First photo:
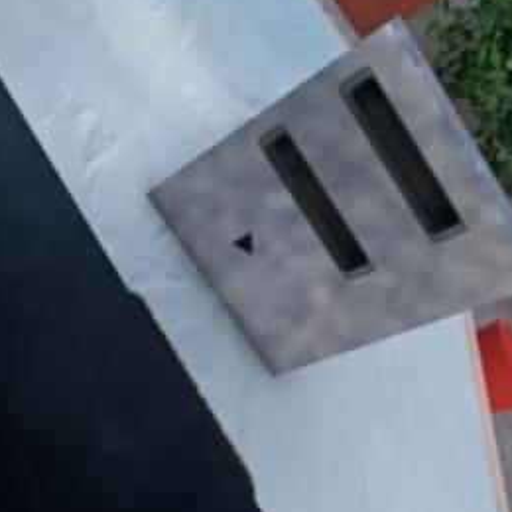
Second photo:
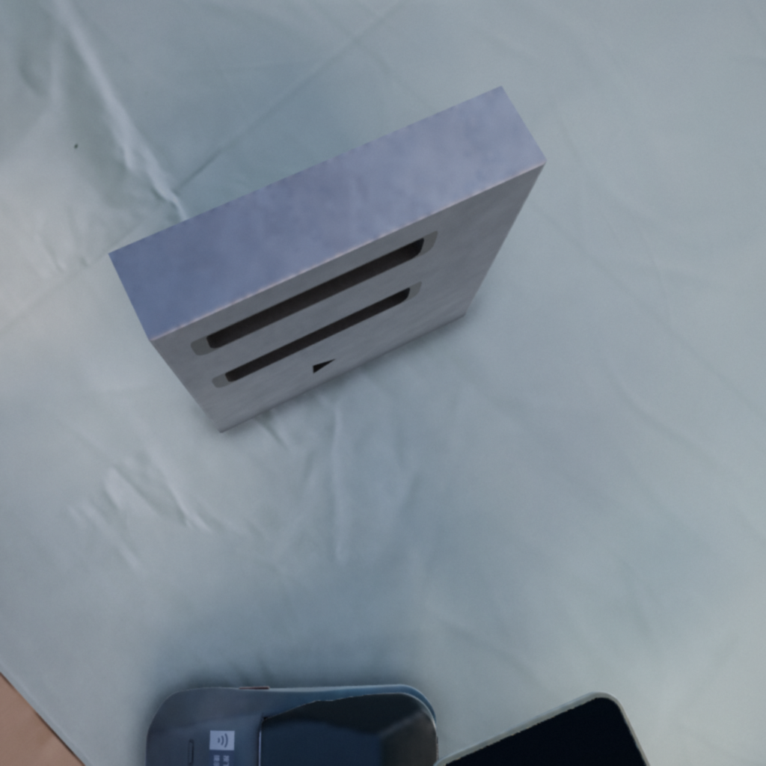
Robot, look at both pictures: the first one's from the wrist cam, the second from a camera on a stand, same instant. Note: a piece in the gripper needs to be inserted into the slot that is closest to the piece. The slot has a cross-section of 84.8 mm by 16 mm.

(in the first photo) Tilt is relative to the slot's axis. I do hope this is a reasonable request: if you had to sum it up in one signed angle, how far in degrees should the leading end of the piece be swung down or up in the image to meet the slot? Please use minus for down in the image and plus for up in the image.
+11°

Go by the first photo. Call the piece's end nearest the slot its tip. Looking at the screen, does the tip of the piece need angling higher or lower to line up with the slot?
Higher

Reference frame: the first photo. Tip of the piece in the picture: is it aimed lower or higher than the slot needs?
lower

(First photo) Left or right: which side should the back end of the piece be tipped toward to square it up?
Left

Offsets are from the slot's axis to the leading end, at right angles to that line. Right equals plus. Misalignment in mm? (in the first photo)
-1.6 mm
